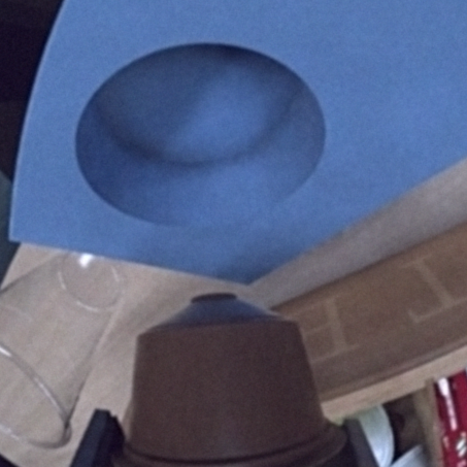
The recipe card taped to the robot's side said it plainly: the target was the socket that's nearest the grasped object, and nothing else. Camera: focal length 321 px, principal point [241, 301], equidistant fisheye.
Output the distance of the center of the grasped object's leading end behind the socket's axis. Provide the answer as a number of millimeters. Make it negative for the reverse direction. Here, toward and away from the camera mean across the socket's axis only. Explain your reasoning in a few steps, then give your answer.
Leading end at [213, 297], socket at [201, 157]
Gap along the axis ≈ 14.5 mm
Pushed straight in, it lands at [209, 244]
Its miss has a component of 85.2 px away from the viewer
Scale that way ≈ 2.77 px/mm
Offset = 85.2 / 2.77 = 30.8 mm
Final answer: +30.8
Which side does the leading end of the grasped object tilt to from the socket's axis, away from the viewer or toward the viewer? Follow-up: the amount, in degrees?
toward, 11 deg
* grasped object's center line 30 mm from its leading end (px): [226, 422]
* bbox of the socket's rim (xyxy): [74, 42, 325, 227]
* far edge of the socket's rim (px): [207, 226]
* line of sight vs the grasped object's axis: 79 deg
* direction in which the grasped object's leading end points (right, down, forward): [-0.10, -0.98, 0.16]
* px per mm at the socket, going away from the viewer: 4.0
